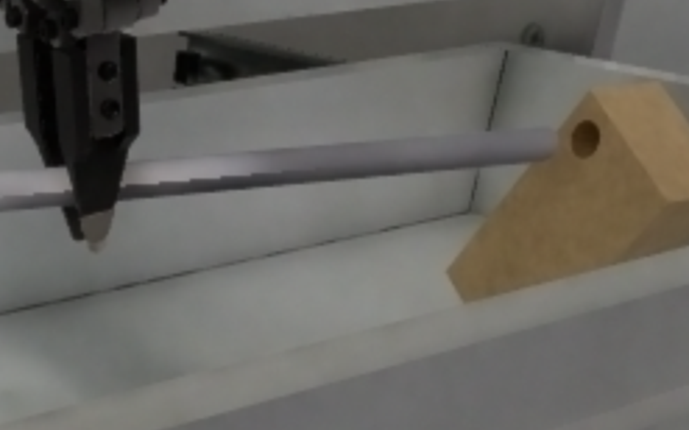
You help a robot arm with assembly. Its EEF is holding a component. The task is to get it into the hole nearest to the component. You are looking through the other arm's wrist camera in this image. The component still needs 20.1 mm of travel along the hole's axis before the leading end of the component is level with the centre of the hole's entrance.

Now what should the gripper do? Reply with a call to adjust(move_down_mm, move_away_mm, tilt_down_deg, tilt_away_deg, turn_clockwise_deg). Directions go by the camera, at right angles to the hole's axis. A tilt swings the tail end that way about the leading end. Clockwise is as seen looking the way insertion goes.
adjust(0.0, 4.6, 1, 0, 0)
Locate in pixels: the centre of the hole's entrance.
x=585, y=139
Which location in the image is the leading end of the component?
x=548, y=143
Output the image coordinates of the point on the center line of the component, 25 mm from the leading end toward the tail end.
x=487, y=149
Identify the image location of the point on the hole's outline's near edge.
x=600, y=137
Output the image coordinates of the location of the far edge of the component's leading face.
x=535, y=145
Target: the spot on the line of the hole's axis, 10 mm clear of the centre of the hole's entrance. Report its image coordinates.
x=561, y=142
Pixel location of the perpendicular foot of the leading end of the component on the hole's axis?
x=537, y=144
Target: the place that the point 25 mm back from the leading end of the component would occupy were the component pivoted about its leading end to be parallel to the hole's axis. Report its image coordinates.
x=487, y=150
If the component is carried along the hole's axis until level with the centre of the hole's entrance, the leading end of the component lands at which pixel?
x=596, y=138
